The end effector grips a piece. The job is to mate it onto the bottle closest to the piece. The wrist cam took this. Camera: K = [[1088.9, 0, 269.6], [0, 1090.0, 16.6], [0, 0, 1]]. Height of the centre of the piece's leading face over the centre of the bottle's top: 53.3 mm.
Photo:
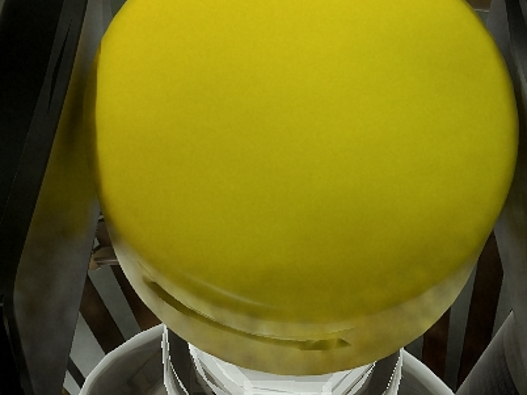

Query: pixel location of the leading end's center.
(295, 180)
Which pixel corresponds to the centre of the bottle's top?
(288, 288)
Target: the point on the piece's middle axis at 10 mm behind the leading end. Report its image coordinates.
(298, 133)
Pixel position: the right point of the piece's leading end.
(487, 203)
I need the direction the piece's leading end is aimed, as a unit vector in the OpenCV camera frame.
[-0.01, 0.52, 0.86]
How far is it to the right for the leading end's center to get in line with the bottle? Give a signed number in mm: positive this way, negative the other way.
0.6
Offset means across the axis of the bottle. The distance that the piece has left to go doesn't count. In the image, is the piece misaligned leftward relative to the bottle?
Yes
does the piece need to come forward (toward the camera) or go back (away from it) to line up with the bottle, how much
back, 7.7 mm
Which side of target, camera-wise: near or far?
Near.
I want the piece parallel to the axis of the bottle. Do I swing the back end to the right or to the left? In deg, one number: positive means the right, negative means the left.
1
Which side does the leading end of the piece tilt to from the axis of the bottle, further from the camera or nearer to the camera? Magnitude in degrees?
1° further
